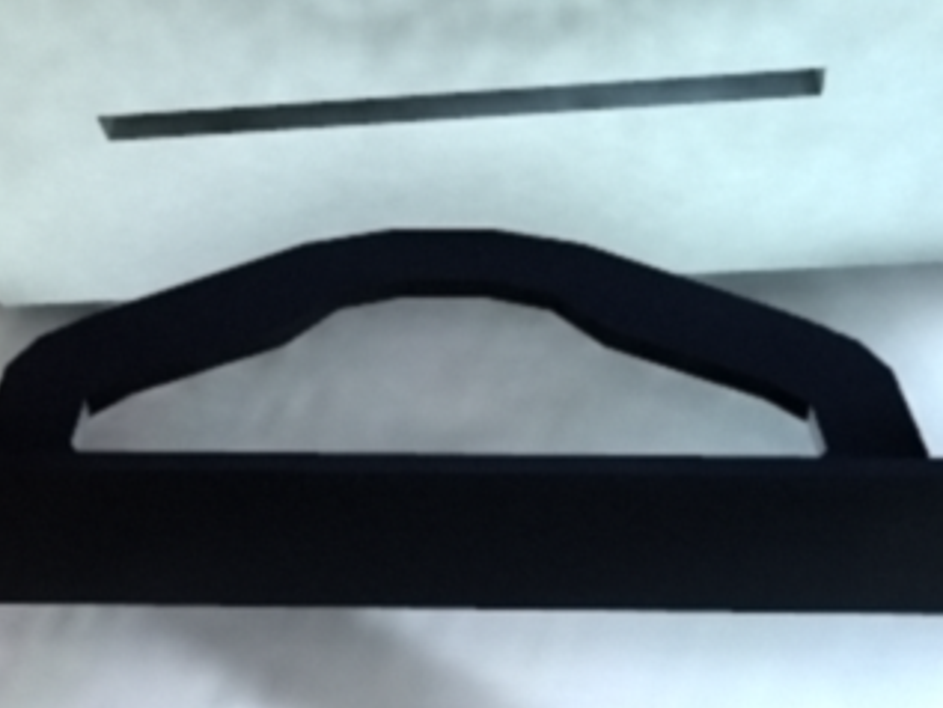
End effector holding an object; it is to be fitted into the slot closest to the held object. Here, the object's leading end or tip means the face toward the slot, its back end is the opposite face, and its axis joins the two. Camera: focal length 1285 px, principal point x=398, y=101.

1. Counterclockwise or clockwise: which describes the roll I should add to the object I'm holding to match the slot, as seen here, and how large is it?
Counterclockwise, 7°.
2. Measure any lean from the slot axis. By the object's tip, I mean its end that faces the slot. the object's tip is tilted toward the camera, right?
no
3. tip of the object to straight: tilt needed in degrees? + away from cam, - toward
-19°
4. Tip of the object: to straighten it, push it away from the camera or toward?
Toward
